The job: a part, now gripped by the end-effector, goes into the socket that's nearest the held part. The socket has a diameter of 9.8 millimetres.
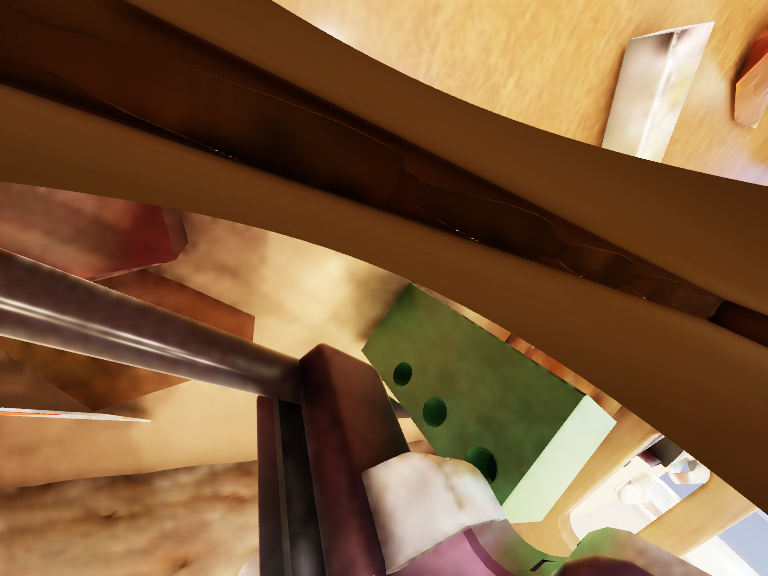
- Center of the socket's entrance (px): (434, 411)
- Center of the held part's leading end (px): (409, 414)
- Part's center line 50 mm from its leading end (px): (285, 377)
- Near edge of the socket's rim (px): (446, 415)
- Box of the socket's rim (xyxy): [422, 396, 446, 427]
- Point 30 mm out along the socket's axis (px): (373, 390)
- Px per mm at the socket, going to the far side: 2.5
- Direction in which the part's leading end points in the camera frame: [0.58, 0.46, 0.68]
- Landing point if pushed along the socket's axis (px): (425, 419)
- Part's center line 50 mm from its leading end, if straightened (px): (271, 371)
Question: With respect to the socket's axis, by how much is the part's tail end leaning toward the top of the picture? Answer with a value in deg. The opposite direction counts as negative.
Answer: 0
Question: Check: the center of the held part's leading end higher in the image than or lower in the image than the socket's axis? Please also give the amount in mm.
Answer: Lower, 3 mm
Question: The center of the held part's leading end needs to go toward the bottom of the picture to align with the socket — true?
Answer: No
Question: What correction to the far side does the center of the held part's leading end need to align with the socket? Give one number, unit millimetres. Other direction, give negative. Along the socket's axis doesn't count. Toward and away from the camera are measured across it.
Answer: -3
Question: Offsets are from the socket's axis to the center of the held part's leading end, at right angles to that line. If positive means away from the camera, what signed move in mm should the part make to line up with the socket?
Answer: -3 mm
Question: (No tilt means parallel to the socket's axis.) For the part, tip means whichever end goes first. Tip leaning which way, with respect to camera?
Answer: Away from the camera.
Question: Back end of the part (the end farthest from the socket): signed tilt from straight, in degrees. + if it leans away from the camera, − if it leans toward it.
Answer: -7°
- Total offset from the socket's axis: 4 mm
